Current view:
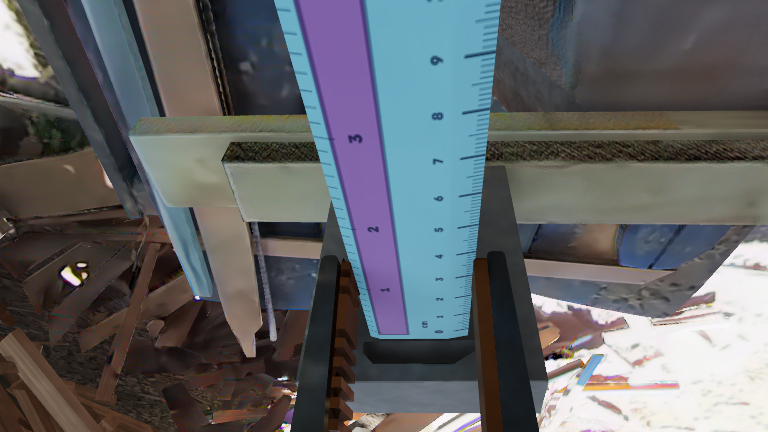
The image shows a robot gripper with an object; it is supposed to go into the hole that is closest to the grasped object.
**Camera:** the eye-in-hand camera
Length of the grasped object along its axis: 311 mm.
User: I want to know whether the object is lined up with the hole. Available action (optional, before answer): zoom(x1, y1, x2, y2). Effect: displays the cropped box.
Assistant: zoom(140, 0, 560, 420)
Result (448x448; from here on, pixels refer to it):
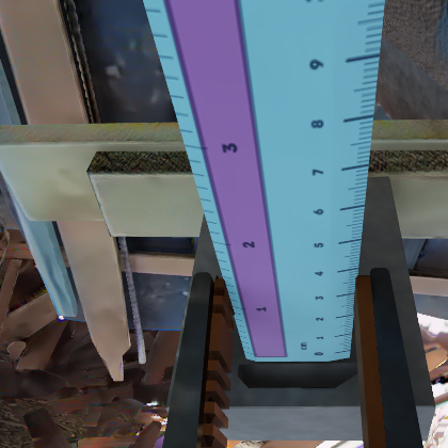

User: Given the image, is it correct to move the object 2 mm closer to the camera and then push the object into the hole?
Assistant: No. Swing the object's tail end 8 degrees farther from the camera, pivoting on its leading end. Then make that move, and guide it straight in.

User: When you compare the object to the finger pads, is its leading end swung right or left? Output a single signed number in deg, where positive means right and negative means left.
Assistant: 0
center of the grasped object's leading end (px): x=297, y=358
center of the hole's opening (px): x=298, y=375
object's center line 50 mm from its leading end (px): x=287, y=256
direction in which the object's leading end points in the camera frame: [0.10, 0.61, 0.78]
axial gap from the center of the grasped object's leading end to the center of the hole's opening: 5 mm
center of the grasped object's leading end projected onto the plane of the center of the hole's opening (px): x=298, y=367
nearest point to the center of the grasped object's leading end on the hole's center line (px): x=296, y=366
